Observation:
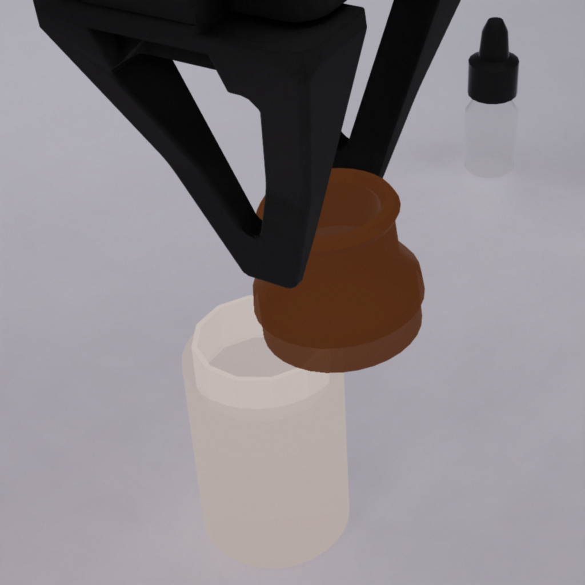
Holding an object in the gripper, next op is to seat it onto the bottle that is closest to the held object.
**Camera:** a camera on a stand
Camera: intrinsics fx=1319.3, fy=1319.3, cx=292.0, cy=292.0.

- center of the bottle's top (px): [260, 336]
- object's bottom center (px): [342, 322]
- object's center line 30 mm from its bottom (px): [328, 217]
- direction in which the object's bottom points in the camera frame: [0.13, 0.81, 0.58]
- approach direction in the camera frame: [0.05, 0.80, 0.60]
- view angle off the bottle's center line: 51.1 degrees
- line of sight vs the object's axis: 53.3 degrees
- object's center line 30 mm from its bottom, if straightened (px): [338, 219]
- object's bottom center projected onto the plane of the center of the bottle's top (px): [343, 351]
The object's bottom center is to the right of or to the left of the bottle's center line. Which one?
right
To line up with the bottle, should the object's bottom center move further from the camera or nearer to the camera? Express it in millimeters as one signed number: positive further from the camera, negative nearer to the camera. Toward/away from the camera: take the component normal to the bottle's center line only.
+8.0
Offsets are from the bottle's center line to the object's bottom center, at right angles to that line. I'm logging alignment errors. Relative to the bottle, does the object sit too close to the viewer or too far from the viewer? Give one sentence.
It sits too close to the viewer.
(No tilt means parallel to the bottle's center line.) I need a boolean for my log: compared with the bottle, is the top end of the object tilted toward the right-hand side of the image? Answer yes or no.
no
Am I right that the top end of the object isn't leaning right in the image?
Yes
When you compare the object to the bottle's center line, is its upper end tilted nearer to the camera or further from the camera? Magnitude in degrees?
further, 1.9 degrees
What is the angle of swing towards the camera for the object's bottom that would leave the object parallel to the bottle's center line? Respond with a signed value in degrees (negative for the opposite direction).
-1.9
